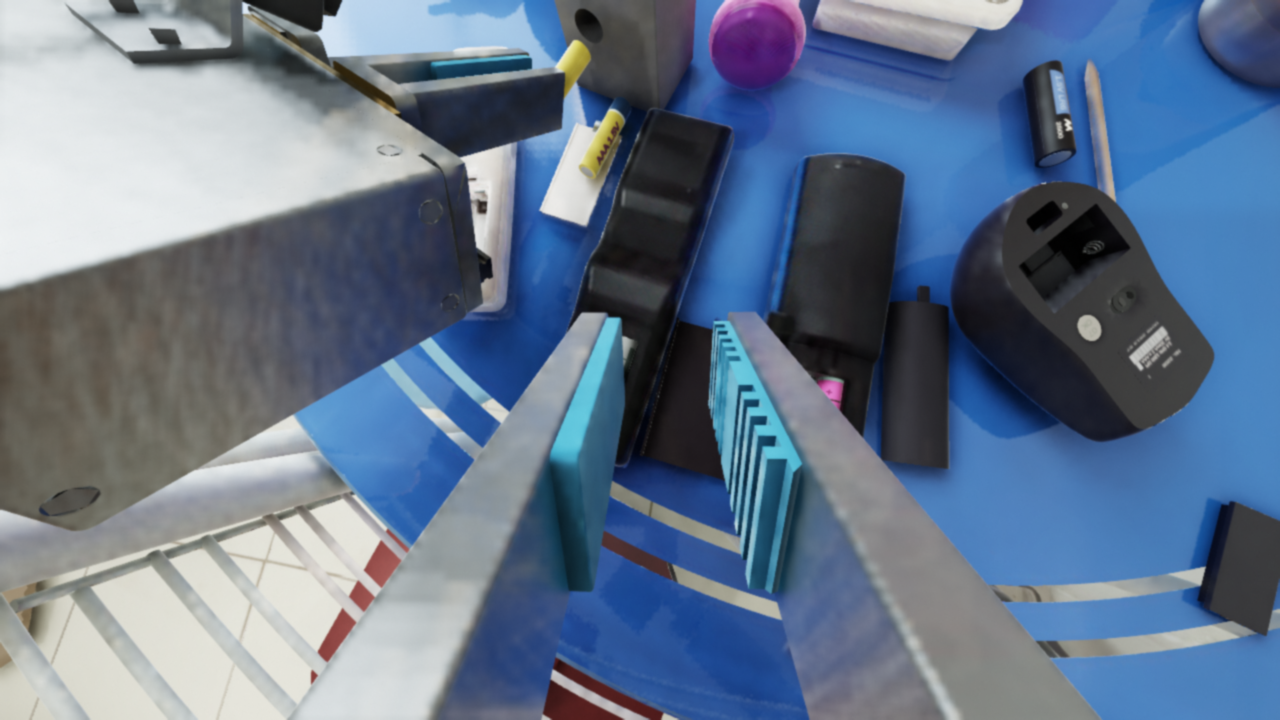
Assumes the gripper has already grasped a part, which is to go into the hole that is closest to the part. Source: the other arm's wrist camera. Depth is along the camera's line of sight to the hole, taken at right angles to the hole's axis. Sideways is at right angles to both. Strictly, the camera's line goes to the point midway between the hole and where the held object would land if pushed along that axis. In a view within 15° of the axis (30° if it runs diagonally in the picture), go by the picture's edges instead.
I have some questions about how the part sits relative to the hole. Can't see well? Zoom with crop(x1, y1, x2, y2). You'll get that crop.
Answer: crop(540, 0, 660, 120)
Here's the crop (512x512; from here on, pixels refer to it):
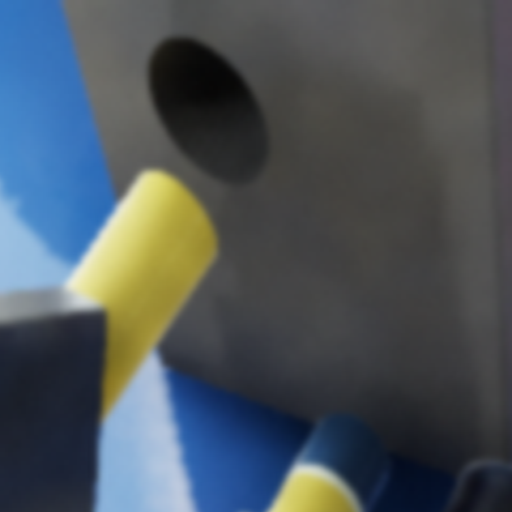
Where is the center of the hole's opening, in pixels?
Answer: (208, 113)
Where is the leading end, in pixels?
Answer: (179, 214)
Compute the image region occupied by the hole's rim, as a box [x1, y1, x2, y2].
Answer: [148, 37, 269, 185]
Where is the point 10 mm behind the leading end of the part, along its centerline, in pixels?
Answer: (130, 288)
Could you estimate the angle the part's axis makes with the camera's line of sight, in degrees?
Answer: 61°
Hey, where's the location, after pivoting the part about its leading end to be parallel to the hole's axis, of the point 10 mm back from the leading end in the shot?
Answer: (136, 285)
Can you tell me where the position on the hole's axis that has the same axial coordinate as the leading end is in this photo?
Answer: (169, 177)
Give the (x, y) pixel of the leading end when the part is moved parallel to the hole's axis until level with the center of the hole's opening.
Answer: (218, 152)
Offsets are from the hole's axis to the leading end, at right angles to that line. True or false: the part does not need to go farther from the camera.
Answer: True
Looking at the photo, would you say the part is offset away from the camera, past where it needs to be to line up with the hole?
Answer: Yes
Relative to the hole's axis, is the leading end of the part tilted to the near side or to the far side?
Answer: Near side
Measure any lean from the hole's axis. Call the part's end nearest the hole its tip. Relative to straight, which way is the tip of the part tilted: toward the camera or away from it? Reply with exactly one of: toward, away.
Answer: toward
